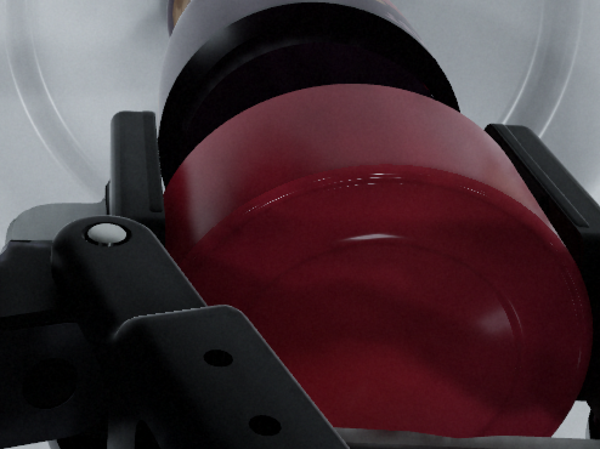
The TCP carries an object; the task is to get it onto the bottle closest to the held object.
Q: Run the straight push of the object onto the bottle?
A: No. Swing the object's back end 8.8° to the near side, pivoting on its leading end. Move the object 0.8 mm to the near side. Then push it straight on.
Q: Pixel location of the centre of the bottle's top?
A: [317, 175]
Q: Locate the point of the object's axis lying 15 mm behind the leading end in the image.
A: [360, 324]
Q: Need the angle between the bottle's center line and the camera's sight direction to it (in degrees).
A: 22.6
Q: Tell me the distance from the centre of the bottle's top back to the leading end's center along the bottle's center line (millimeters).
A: 25.0
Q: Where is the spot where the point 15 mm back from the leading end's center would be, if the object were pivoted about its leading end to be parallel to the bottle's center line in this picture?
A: [355, 308]
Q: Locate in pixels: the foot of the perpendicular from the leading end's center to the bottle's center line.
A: [339, 246]
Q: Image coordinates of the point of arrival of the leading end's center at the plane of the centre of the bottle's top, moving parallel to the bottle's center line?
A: [316, 180]
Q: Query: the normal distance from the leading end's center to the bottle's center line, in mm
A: 0.9
